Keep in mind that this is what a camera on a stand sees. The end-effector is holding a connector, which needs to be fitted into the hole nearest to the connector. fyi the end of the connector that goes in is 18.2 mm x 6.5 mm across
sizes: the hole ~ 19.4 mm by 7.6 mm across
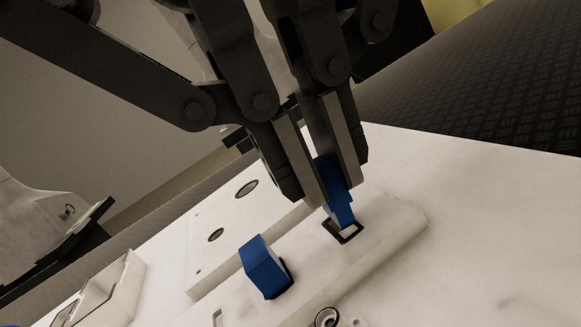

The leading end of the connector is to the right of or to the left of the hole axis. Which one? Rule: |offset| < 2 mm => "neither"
neither
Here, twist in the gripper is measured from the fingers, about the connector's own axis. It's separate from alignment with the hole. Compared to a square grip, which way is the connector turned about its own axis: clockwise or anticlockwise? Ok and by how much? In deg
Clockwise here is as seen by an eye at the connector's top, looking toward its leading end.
2° clockwise
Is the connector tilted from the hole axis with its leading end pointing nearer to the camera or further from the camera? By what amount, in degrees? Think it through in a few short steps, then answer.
Leading end at [339, 215]
20 mm back along its center line: [322, 175]
If it were straight, that would be at [314, 177]
The difference has a component of 1.8 px nearer to the camera
At about 1.05 px/mm, that's 1.8 / 1.05 = 1.7 mm
Its top leans asin(1.7 / 20) = 5° that way, so its leading end points further from the camera
Answer: 5° further
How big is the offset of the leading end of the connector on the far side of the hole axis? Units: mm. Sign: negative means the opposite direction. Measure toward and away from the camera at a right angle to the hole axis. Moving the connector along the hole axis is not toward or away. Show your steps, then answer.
Leading end at [339, 215], hole at [341, 224]
Gap along the axis ≈ 9.0 mm
Pushed straight in, it lands at [349, 231]
Its miss has a component of 9.7 px nearer to the camera
Scale that way ≈ 1.34 px/mm
Offset = 9.7 / 1.34 = 7.2 mm
Answer: -7.2
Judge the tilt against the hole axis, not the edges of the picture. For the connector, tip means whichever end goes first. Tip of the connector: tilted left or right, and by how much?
Left by 9°
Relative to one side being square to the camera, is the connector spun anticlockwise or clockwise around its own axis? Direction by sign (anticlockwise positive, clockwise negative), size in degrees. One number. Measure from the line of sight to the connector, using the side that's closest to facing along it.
13
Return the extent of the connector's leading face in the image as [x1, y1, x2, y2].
[323, 202, 356, 230]
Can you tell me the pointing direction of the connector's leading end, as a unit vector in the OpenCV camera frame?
[0.38, 0.83, 0.41]
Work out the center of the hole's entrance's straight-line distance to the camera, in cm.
14.7 cm
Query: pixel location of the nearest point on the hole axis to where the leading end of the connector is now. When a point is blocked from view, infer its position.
[331, 209]
